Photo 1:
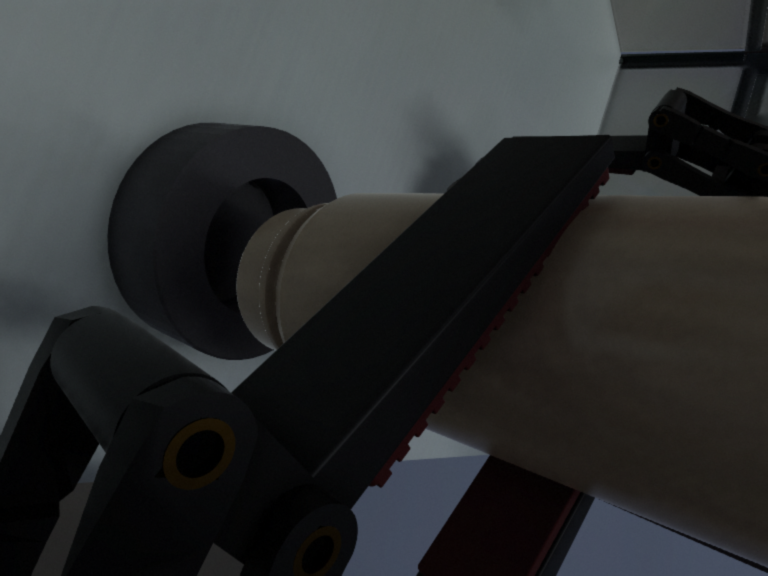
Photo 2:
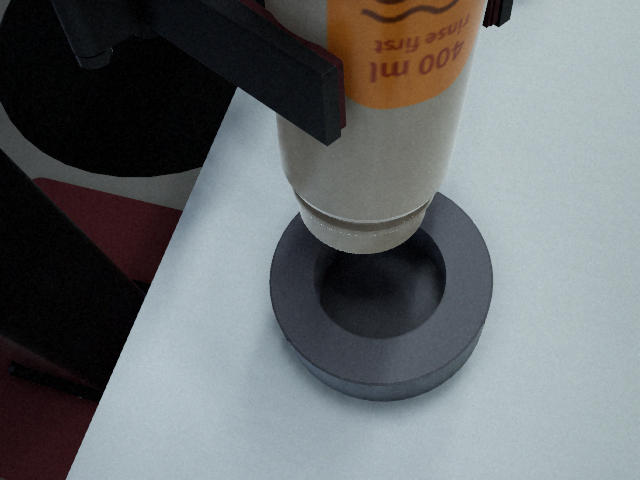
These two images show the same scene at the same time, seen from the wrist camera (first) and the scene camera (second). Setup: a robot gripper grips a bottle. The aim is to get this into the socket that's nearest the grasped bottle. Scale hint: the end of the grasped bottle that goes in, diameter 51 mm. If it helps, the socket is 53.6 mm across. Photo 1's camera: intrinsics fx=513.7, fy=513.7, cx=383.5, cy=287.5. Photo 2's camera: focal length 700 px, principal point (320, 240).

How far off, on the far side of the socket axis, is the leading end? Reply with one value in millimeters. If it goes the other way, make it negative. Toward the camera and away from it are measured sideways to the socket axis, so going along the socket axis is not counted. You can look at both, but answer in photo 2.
15.8
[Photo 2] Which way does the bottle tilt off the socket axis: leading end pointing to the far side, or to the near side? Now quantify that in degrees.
Near side, 7°
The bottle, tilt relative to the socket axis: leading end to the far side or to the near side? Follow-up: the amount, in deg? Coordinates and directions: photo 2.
Near side, 7°
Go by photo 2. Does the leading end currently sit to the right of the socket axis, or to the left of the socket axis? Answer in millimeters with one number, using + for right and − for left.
-3.0
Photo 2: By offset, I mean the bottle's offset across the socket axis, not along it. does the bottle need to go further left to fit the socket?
no
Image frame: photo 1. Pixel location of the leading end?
(300, 281)
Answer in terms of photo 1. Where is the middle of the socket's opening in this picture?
(264, 248)
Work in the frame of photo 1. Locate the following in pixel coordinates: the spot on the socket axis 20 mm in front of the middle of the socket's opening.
(301, 258)
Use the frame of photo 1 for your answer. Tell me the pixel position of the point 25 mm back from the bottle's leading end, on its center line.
(352, 291)
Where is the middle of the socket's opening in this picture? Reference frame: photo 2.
(379, 274)
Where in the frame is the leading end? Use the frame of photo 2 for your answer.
(362, 200)
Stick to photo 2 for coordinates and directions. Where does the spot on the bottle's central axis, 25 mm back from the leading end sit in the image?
(364, 157)
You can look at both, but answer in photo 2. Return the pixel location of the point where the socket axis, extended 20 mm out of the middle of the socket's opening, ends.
(376, 255)
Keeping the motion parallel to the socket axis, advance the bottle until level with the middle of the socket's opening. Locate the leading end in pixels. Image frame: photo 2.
(367, 240)
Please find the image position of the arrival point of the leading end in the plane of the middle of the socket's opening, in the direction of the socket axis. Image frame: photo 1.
(230, 259)
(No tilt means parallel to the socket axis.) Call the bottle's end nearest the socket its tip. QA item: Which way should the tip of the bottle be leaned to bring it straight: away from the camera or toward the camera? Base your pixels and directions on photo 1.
The tip should be leaned 9° toward the camera.
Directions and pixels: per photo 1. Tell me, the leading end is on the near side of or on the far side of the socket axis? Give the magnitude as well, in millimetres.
Near side, 14.2 mm
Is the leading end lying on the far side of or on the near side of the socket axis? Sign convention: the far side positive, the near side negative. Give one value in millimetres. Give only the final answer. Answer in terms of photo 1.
-14.2
